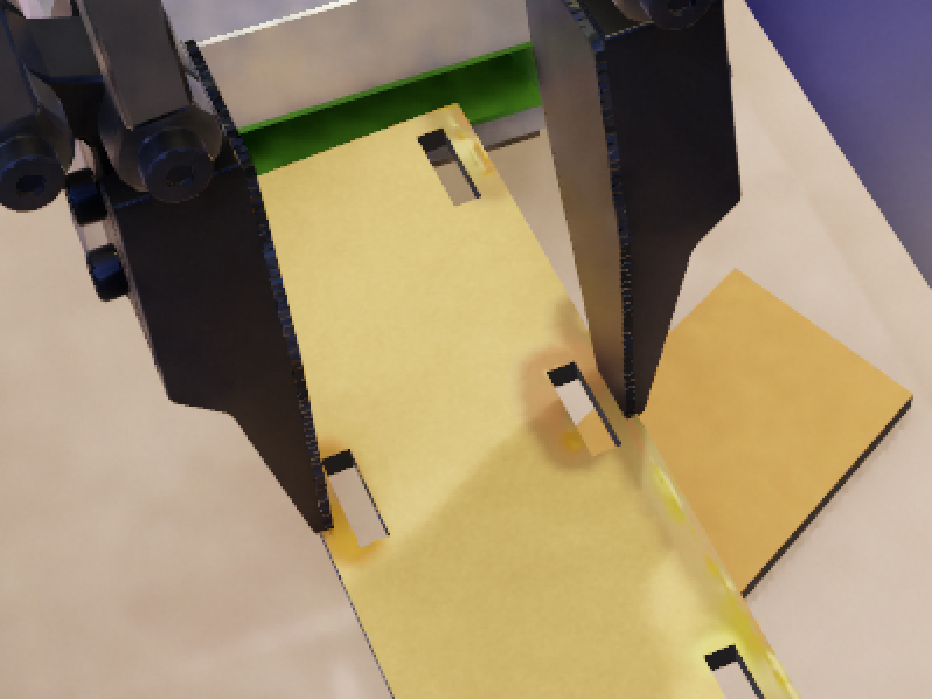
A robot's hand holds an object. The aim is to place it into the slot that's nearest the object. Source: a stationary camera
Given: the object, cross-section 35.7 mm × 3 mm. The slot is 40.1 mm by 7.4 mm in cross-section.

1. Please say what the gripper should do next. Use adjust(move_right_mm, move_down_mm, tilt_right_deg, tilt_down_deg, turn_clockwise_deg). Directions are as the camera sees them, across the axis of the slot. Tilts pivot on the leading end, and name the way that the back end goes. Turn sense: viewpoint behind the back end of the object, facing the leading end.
adjust(8.9, -3.0, -4, -14, 4)
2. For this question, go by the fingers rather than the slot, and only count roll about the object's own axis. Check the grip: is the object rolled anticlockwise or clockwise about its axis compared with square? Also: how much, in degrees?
1.6° anticlockwise
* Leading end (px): [320, 162]
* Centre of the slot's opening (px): [384, 119]
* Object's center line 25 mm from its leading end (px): [389, 299]
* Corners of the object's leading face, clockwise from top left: [176, 206], [457, 102], [460, 120], [181, 224]
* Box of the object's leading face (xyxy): [176, 102, 460, 224]
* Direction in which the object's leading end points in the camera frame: [-0.34, -0.61, 0.72]
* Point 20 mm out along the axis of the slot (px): [432, 190]
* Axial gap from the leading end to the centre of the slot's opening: 3.3 mm
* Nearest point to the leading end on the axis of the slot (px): [392, 130]
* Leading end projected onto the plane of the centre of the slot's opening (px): [312, 151]
